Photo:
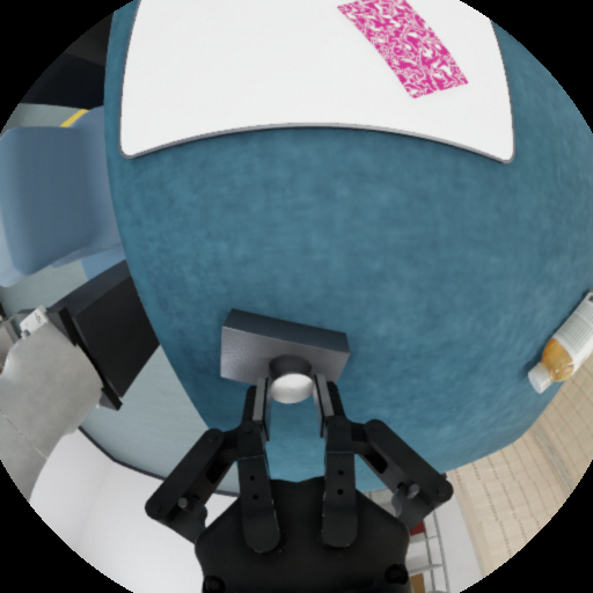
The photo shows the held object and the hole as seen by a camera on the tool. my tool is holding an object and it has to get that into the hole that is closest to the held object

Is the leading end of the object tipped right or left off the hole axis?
Left

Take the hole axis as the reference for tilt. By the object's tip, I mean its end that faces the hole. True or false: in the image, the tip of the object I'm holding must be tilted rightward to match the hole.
True

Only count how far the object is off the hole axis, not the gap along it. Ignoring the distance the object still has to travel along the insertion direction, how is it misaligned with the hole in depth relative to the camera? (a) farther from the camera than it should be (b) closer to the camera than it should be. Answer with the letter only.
b

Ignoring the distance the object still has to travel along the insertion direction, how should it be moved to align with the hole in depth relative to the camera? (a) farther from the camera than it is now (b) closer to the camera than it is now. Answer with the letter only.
a

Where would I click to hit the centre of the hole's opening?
x=289, y=371

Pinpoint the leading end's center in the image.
x=290, y=381

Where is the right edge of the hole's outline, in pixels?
x=312, y=372

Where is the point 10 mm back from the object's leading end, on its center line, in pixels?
x=292, y=392

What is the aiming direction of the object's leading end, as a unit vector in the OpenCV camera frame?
[-0.15, -0.45, 0.88]

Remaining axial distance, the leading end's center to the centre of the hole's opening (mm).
15.4 mm

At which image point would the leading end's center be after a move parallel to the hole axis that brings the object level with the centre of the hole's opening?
x=291, y=365

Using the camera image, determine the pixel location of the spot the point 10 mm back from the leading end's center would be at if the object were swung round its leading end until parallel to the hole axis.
x=289, y=392
